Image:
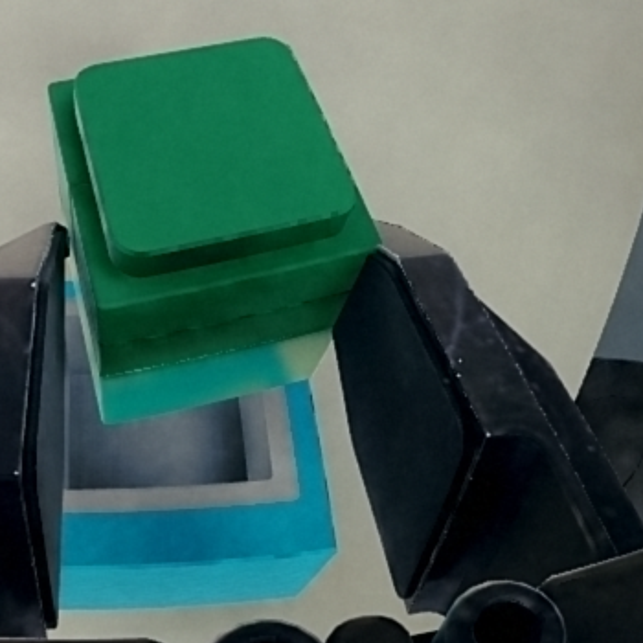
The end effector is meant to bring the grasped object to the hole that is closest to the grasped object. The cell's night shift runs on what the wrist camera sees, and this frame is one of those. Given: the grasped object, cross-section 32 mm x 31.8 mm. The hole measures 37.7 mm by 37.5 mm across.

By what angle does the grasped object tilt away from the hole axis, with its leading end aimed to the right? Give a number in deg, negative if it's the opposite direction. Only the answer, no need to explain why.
-1
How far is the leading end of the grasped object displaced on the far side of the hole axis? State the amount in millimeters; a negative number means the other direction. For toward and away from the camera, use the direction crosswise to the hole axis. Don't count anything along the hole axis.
-2
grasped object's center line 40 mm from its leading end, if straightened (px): [205, 119]
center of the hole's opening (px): [162, 395]
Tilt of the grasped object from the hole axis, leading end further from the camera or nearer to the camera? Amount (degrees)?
further, 7 degrees
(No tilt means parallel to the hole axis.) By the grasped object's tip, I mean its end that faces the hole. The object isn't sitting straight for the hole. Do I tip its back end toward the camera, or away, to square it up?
Away
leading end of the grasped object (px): [185, 308]
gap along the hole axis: 33 mm
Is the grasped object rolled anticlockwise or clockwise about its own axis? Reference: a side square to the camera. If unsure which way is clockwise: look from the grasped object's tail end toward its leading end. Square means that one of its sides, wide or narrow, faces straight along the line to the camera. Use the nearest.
anticlockwise
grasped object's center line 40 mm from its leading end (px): [208, 151]
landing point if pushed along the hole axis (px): [173, 403]
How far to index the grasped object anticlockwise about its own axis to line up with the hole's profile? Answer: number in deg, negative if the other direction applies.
-10
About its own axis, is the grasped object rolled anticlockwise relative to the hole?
yes
